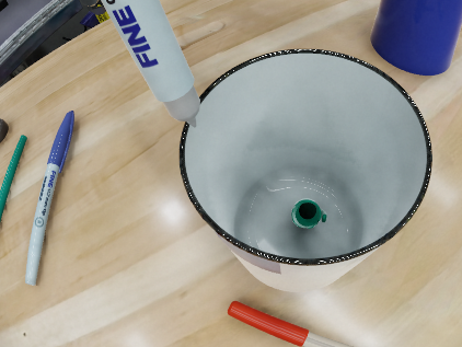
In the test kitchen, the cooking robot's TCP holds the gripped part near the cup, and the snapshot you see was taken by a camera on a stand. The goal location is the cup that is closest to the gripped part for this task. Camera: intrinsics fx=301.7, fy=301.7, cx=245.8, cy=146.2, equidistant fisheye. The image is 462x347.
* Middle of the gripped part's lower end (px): (195, 126)
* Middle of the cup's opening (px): (308, 131)
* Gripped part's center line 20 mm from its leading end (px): (165, 70)
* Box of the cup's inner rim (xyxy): [184, 52, 427, 257]
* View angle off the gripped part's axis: 48 deg
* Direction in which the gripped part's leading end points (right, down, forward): [0.23, 0.61, 0.76]
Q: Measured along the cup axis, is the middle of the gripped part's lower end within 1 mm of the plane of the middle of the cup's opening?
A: No
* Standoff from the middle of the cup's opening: 5.2 mm
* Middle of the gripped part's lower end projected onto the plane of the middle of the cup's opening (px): (199, 137)
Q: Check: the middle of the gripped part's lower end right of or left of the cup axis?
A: Left
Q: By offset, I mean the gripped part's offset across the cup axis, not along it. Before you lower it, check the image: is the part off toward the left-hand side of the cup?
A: Yes
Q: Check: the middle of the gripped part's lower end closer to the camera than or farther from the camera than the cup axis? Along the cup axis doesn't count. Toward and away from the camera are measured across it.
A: Farther
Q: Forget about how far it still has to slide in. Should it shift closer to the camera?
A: Yes
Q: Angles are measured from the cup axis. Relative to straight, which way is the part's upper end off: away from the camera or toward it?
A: Its upper end is off away from the camera.
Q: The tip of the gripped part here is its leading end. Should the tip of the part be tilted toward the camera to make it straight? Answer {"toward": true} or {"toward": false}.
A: {"toward": false}
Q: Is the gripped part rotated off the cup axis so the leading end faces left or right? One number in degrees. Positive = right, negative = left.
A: 6
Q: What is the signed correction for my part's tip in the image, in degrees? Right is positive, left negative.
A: -6°
